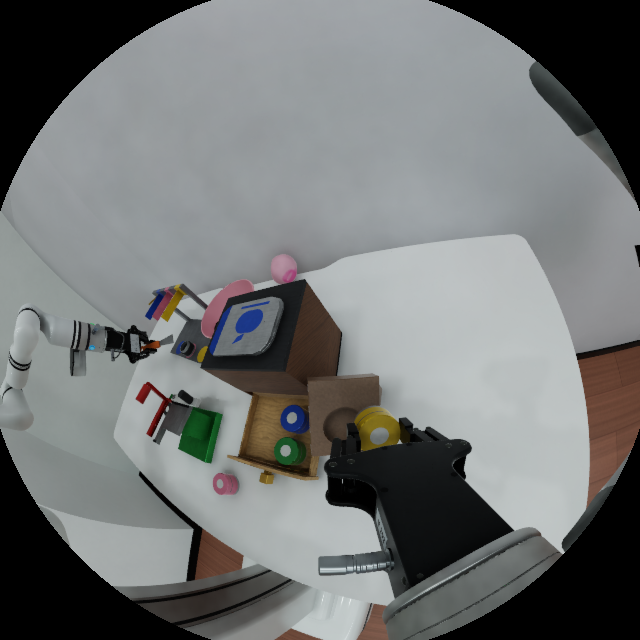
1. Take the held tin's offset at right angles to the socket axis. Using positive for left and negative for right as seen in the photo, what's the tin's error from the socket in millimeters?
-21 mm

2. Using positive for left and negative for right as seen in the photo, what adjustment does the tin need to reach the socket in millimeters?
+21 mm

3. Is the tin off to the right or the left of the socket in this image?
The right

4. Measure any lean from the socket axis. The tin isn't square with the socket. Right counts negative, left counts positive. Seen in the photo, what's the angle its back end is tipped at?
5.2°

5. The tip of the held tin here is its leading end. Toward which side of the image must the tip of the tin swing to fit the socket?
Left

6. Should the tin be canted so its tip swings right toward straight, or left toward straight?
Left

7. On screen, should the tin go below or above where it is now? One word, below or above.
below

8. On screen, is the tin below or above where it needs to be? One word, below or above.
above
